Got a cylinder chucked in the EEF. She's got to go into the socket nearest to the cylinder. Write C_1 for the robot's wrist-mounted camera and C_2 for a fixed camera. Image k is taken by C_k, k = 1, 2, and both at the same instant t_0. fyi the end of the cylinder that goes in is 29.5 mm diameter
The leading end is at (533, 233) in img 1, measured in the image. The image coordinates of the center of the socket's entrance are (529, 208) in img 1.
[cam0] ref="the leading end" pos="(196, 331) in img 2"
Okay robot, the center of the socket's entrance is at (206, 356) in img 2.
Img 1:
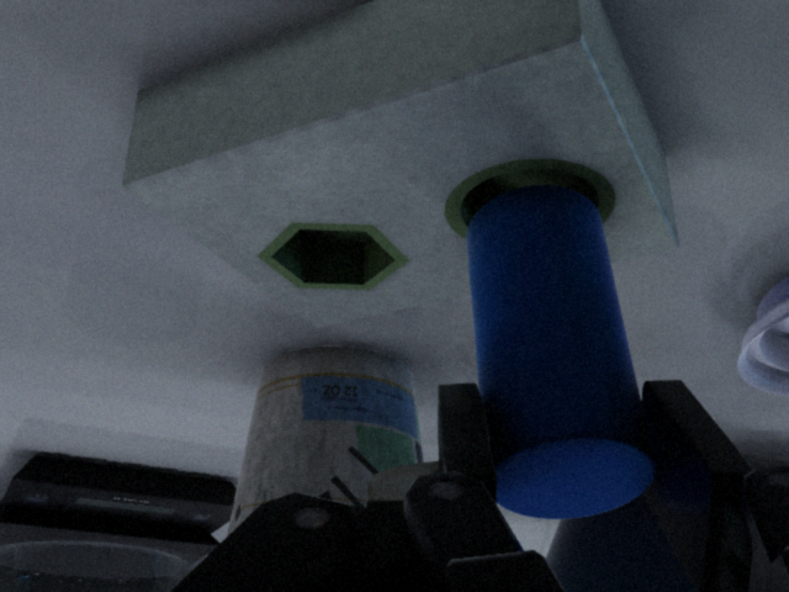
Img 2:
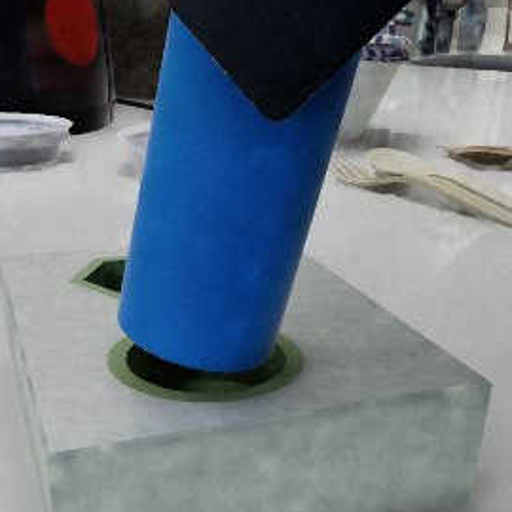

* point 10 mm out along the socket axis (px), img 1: (532, 248)
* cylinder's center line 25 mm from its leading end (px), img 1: (547, 323)
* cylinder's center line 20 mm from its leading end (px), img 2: (221, 229)
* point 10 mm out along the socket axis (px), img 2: (206, 306)
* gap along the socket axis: 5 mm
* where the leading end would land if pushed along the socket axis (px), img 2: (196, 357)
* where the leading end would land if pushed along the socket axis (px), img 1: (531, 212)
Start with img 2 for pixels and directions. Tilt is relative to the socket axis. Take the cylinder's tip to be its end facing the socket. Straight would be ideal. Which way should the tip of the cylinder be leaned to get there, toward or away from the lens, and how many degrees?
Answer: Toward the lens, 4°
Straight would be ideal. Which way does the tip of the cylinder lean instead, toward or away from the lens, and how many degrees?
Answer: Away from the lens, 4°
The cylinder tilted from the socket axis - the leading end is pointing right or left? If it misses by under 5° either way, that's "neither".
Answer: left
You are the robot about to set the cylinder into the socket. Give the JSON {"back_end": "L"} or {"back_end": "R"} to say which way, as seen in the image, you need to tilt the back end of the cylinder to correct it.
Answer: {"back_end": "L"}
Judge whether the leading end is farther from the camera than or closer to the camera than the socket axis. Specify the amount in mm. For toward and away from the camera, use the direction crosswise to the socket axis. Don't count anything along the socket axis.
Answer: 1 mm closer
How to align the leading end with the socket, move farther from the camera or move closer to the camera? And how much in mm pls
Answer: 1 mm farther
